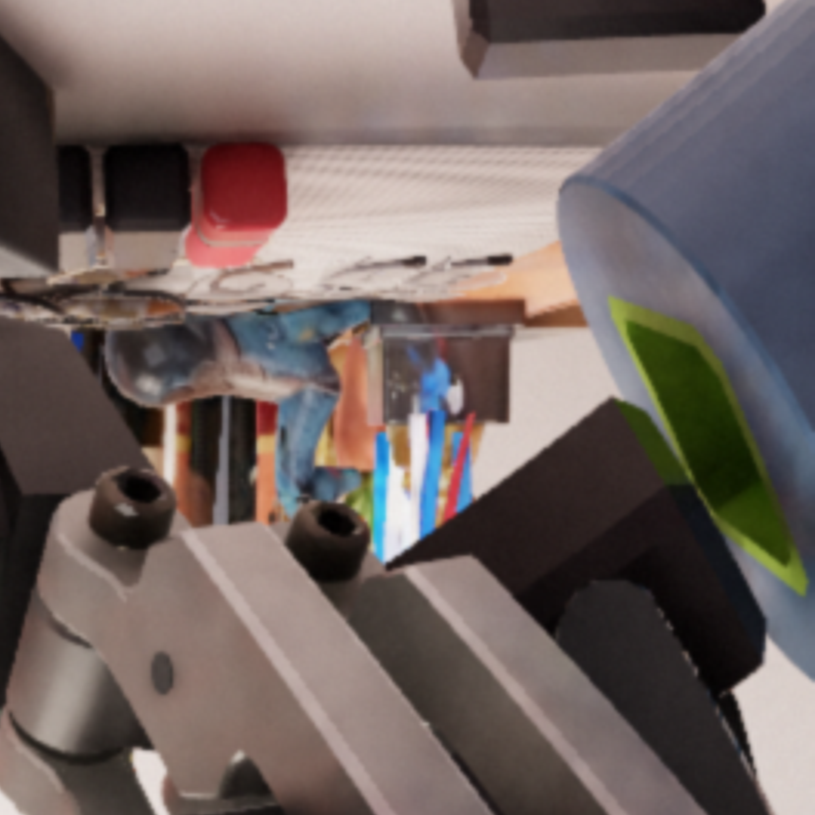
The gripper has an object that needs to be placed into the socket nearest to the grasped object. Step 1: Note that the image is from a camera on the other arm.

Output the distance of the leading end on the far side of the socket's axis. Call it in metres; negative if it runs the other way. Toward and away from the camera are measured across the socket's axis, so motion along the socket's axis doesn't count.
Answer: -0.009
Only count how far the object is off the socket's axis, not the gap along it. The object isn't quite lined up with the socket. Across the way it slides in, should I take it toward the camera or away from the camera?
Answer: away
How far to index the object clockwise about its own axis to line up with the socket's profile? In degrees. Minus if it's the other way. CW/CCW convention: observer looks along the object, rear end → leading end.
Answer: -8
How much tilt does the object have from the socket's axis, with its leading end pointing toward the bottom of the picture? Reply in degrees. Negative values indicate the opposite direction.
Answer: -1
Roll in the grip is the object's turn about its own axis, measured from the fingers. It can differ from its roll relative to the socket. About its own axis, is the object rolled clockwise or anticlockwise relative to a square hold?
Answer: clockwise
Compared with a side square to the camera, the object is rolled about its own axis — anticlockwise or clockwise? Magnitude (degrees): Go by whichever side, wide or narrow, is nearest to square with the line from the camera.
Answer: clockwise, 36°
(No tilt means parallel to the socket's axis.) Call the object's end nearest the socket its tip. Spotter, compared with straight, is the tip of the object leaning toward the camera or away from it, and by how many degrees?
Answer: Toward the camera, 12°
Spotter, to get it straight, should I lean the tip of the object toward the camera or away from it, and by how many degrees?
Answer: Away from the camera, 12°
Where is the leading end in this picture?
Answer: [708, 513]
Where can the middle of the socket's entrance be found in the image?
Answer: [707, 437]
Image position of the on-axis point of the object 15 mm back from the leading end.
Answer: [565, 618]
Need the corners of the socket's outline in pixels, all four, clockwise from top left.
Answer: [616, 315], [706, 350], [798, 578], [705, 506]
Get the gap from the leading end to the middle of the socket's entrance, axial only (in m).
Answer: 0.005 m
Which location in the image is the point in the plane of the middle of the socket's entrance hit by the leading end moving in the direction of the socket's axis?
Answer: [757, 476]
